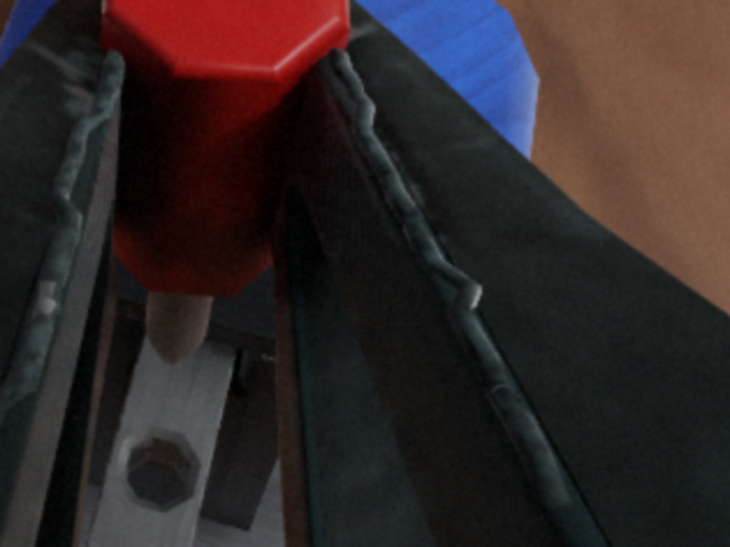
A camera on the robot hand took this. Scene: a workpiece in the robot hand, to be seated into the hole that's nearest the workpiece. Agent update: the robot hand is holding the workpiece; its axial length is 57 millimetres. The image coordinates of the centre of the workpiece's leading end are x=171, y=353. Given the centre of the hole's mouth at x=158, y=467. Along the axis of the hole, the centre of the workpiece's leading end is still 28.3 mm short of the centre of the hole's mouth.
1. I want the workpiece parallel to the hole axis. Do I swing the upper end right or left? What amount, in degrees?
0 deg
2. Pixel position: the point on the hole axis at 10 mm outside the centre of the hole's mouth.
x=161, y=440
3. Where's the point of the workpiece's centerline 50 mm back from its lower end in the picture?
x=217, y=40
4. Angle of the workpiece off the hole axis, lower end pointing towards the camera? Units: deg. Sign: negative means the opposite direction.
+3
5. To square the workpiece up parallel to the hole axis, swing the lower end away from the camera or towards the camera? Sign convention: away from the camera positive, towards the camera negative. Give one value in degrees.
+3
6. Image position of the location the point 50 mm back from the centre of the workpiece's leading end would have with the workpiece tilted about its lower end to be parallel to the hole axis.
x=210, y=77
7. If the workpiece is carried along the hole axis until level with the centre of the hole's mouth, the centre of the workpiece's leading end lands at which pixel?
x=159, y=442
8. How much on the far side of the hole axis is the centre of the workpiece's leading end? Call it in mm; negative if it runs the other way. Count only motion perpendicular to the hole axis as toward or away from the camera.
+2.8
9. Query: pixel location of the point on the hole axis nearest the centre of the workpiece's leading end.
x=170, y=382
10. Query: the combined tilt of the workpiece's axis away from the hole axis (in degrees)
3 deg
